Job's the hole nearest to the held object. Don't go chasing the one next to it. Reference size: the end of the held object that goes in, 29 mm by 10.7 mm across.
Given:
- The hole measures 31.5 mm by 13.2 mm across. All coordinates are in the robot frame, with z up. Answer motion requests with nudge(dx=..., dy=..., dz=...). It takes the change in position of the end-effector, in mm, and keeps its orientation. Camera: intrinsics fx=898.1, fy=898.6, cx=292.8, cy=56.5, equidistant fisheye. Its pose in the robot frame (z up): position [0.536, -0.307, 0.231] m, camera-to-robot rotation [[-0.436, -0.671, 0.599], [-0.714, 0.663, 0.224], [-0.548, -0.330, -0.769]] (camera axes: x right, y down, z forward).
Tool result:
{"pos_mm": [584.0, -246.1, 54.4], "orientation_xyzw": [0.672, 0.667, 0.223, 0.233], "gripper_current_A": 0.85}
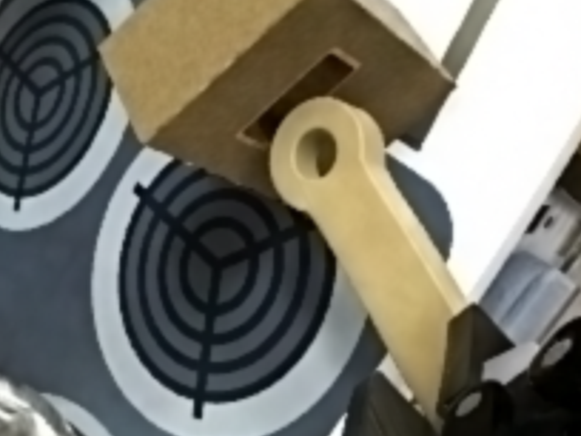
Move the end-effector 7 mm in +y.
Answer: nudge(dx=0.0, dy=7.0, dz=0.0)
